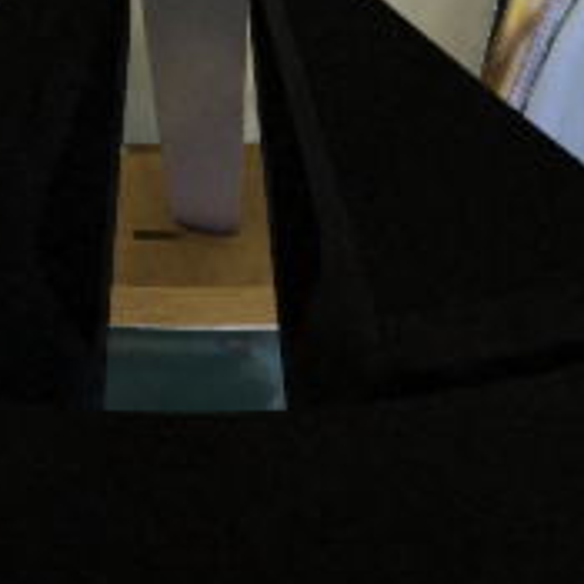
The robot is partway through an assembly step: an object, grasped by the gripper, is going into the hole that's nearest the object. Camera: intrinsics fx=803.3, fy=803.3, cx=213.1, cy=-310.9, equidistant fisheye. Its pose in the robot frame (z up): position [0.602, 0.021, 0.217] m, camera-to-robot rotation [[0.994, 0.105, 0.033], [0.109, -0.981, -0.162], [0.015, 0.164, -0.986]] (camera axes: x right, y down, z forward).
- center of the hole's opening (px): [168, 235]
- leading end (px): [206, 233]
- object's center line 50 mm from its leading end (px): [201, 156]
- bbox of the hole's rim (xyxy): [132, 230, 204, 239]
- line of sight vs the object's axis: 20°
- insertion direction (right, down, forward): [0.01, 0.90, 0.43]
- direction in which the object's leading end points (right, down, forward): [0.01, 0.86, 0.52]
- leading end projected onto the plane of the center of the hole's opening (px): [206, 235]
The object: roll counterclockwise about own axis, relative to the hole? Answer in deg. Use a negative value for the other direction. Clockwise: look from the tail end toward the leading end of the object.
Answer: -12
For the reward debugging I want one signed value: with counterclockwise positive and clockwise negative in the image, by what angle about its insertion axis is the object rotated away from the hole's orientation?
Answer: -12°
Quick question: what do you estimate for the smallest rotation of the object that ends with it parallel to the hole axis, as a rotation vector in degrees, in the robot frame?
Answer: [-6, -1, 0]
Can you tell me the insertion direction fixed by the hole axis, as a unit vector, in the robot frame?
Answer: [0.12, -0.95, -0.28]
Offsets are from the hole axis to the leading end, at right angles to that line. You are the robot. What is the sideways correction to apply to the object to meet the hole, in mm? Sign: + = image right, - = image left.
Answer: -9.8 mm
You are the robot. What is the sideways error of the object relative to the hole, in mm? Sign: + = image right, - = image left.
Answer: +9.8 mm
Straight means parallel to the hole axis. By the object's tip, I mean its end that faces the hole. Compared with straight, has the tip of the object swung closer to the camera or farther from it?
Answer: farther
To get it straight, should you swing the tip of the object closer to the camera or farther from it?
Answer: closer
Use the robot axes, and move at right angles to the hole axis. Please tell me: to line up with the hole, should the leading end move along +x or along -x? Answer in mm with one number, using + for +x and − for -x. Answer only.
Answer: -9.7
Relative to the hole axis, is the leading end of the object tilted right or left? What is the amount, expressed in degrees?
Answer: 0°
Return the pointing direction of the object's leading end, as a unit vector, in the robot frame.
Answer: [0.12, -0.92, -0.37]
